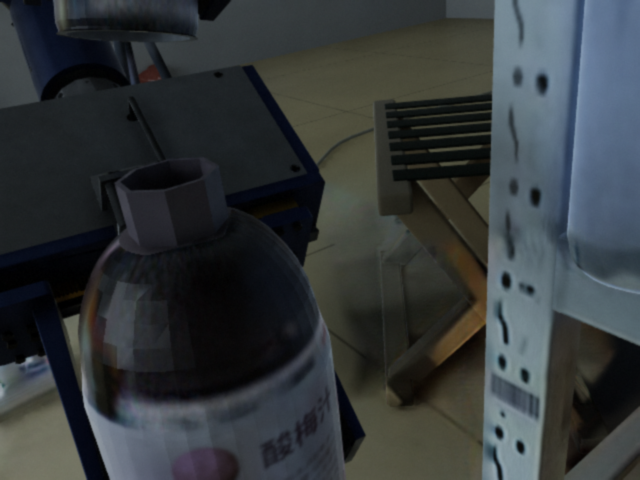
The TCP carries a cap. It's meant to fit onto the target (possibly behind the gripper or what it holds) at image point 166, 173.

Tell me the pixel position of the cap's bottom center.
(129, 36)
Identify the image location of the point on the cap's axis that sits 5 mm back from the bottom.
(128, 14)
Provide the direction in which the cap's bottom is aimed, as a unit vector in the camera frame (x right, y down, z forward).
[-0.01, 0.97, 0.24]
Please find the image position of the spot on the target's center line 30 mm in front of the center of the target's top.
(139, 53)
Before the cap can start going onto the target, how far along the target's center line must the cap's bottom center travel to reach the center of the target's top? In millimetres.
33.8 mm
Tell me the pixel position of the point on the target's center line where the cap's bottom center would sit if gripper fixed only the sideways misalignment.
(135, 36)
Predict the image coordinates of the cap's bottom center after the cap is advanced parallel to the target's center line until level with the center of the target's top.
(160, 171)
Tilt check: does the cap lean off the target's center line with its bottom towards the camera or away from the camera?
towards
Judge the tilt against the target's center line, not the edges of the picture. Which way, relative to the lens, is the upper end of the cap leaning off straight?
Away from the lens
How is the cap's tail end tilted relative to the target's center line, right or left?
right
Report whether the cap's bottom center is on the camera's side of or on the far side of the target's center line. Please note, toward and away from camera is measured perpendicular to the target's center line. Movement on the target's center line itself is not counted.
far side
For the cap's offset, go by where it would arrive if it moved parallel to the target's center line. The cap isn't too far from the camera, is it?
Yes, it is.
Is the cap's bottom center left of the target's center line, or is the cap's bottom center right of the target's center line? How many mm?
1.3 mm left
